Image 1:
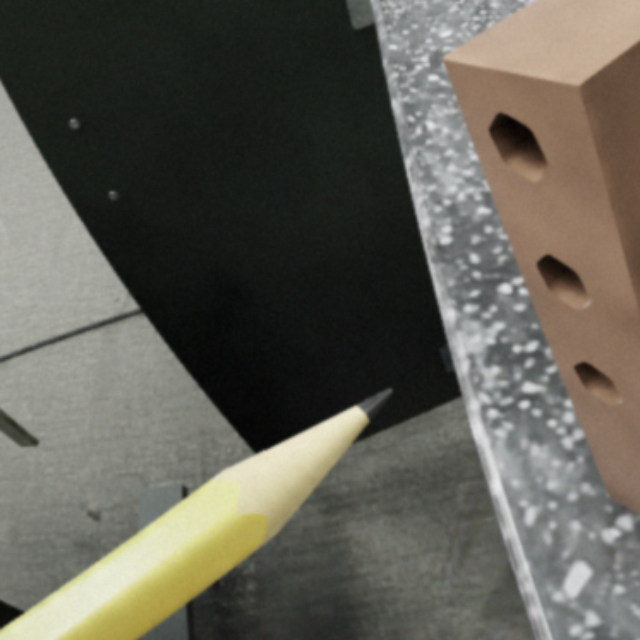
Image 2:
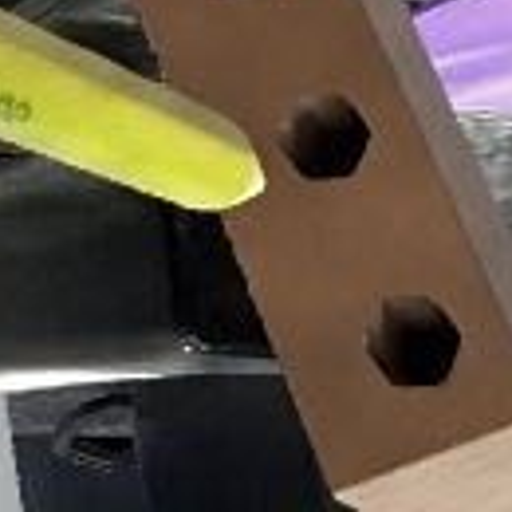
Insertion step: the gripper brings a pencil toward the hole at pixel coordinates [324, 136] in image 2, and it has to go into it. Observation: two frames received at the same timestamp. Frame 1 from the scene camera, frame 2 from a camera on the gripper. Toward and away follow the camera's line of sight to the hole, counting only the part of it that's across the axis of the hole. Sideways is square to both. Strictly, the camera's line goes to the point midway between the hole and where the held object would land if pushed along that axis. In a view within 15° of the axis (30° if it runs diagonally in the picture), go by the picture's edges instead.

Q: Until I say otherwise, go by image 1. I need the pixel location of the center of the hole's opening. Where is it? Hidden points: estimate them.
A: (563, 282)
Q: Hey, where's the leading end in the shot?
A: (391, 390)
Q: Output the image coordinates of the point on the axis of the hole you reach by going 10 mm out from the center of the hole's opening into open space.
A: (500, 339)
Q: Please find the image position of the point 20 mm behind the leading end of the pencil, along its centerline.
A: (216, 528)
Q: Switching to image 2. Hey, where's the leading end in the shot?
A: (264, 185)
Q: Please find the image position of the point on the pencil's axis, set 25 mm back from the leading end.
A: (179, 149)
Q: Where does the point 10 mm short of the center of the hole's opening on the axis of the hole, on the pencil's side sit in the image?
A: (300, 112)
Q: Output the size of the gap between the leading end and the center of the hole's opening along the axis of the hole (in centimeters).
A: 2.38 cm
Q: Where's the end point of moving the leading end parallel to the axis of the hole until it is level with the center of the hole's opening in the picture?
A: (324, 237)
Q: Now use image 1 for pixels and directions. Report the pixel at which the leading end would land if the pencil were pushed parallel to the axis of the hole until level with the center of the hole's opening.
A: (568, 238)
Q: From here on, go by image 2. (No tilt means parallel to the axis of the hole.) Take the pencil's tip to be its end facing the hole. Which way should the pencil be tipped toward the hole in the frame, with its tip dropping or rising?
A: dropping
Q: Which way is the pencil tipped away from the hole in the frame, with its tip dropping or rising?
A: rising
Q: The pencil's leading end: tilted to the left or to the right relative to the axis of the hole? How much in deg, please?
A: right, 2.3 degrees
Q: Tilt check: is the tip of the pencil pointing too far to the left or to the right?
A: right
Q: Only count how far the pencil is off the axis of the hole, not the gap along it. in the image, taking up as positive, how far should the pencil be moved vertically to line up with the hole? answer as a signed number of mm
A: +8.6 mm
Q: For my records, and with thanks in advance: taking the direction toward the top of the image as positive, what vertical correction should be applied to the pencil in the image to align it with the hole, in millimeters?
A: +8.6 mm
